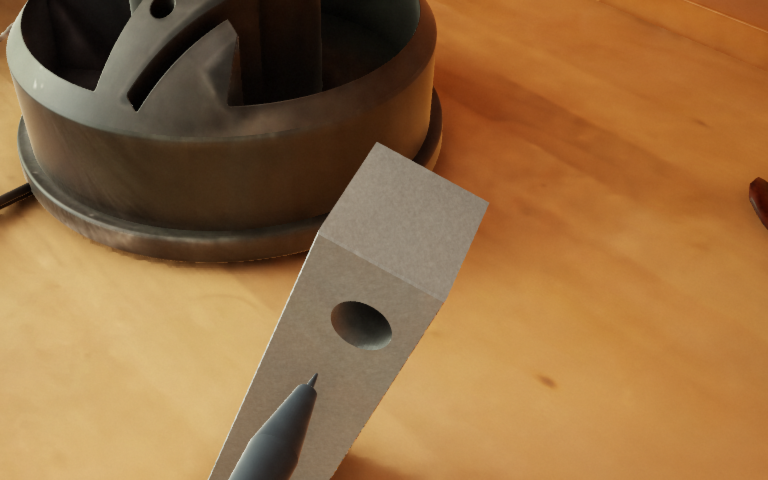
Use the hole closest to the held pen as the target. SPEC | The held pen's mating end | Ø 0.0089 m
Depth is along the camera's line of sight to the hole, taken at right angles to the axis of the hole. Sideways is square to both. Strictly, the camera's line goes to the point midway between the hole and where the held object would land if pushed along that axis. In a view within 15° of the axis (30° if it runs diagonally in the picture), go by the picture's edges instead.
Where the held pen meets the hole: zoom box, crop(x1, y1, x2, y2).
crop(130, 120, 490, 480)
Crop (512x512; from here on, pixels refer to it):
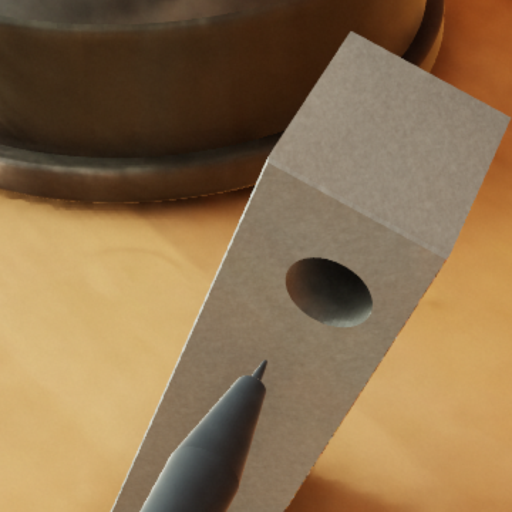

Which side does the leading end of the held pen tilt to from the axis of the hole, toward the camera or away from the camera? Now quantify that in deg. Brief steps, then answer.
If it were straight, the held pen would be seen about 53° from end-on
It's seen about 49° from end-on
Its back end leans 53 - 49 = 4° toward the camera, so its leading end points away from the camera
=> 4° away

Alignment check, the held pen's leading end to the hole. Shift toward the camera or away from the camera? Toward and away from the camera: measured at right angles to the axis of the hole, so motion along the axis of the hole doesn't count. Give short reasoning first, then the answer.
Leading end at (266, 360), hole at (328, 293)
Gap along the axis ≈ 16.5 mm
Pushed straight in, it lands at (312, 276)
Its miss has a component of 7.2 px toward the camera
Scale that way ≈ 4.75 px/mm
Offset = 7.2 / 4.75 = 1.5 mm
=> away

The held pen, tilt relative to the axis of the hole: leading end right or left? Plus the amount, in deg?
0°

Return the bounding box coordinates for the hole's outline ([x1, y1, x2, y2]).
[285, 257, 372, 327]

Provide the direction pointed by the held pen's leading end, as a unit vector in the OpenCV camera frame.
[0.31, -0.56, 0.77]

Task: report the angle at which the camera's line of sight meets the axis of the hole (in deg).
49
